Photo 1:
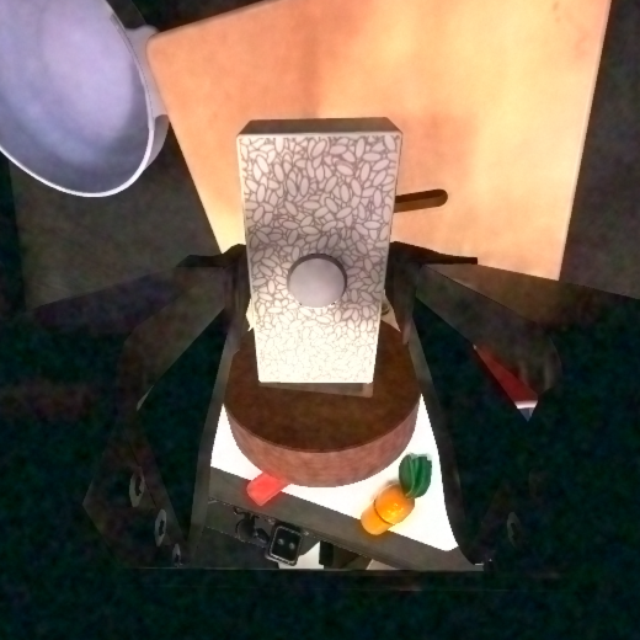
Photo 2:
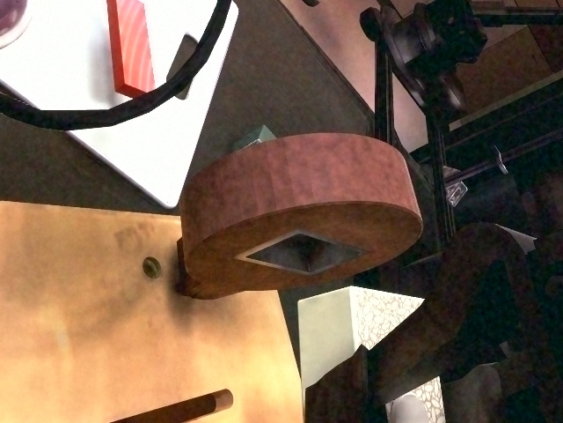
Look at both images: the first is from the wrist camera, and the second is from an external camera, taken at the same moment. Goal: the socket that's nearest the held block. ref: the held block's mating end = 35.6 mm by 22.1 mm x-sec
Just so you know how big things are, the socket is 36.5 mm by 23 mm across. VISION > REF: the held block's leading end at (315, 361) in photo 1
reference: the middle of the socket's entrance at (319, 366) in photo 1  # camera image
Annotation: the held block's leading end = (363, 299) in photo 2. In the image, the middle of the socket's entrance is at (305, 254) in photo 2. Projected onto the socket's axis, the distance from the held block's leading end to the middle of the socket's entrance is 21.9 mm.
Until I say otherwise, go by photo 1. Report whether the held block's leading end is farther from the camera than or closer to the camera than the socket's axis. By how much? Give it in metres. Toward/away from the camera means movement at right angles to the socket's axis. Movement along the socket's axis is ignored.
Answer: Closer, 0.020 m
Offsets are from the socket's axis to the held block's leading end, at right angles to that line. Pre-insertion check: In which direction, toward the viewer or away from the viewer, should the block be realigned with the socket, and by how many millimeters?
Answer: Away from the viewer, 20 mm
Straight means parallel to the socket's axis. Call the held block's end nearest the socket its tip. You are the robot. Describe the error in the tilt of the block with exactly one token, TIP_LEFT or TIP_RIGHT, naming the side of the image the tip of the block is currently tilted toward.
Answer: TIP_LEFT
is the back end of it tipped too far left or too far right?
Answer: right
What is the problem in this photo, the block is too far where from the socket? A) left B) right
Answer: A
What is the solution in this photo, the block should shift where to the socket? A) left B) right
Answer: B
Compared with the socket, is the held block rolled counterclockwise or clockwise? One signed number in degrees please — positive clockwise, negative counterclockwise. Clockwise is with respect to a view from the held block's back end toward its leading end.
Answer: -10
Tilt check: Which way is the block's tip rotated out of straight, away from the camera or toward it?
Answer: The tip is rotated 6° toward the camera.
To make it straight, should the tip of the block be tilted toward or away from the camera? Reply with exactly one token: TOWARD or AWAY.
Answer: AWAY
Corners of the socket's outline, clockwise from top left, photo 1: (281, 343), (367, 350), (362, 391), (268, 382)
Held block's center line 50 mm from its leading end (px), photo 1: (317, 210)
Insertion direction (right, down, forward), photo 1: [0.07, 0.74, 0.67]
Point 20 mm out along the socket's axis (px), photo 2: (315, 312)
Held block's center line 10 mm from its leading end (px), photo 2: (367, 333)
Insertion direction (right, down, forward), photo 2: [-0.15, -0.90, 0.40]
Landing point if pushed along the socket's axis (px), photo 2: (349, 232)
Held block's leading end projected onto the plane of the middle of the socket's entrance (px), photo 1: (318, 404)
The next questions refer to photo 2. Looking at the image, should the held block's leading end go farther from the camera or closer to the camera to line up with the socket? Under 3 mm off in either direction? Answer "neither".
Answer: Farther
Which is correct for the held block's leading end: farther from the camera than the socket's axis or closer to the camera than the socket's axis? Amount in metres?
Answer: Closer, 0.013 m
